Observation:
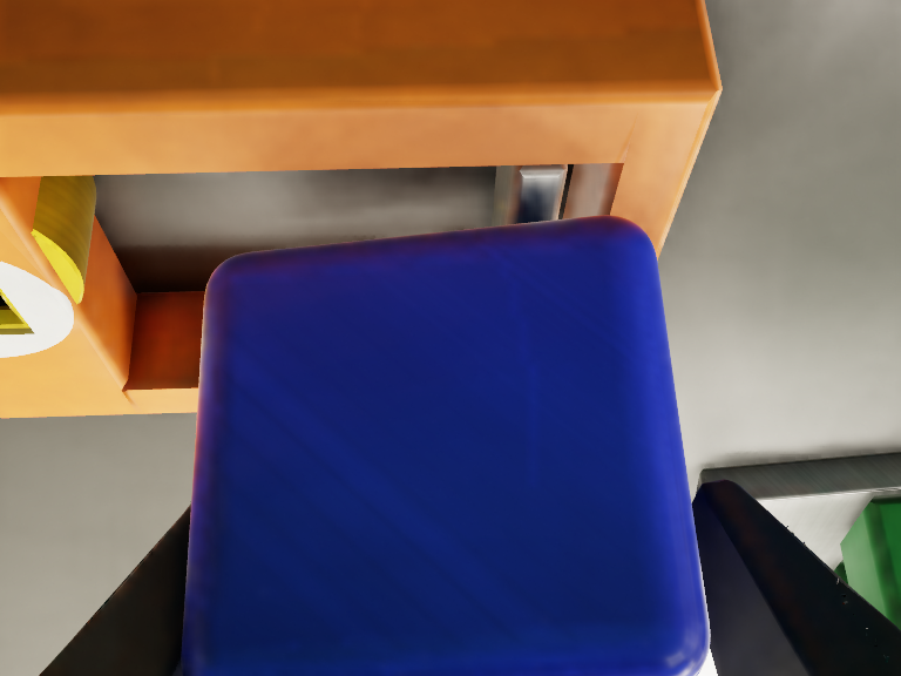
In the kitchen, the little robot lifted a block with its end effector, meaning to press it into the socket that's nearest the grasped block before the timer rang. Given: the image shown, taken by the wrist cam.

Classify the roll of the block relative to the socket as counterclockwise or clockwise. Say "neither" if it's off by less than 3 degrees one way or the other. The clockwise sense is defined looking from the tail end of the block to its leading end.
counterclockwise
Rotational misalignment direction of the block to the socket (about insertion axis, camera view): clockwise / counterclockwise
counterclockwise
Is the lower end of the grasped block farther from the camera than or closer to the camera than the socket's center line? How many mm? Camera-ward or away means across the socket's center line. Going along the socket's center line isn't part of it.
closer, 1.0 mm
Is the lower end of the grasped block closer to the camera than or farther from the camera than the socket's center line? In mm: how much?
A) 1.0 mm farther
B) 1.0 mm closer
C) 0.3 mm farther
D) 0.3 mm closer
B
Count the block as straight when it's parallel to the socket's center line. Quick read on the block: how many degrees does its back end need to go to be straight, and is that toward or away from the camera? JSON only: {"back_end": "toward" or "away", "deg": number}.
{"back_end": "toward", "deg": 2}
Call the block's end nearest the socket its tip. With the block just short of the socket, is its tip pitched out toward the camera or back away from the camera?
Out toward the camera
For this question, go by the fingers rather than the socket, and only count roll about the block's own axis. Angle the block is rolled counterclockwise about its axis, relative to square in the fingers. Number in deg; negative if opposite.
+10
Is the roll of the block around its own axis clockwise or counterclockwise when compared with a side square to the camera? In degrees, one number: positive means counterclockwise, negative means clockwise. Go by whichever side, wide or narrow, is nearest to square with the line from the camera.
+7
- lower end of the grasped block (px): (449, 312)
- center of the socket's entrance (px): (328, 296)
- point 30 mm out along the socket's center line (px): (324, 576)
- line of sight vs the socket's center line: 61 degrees
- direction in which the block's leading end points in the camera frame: [-0.04, -0.91, 0.42]
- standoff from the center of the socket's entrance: 2.6 mm
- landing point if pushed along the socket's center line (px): (448, 290)
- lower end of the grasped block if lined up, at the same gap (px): (328, 318)
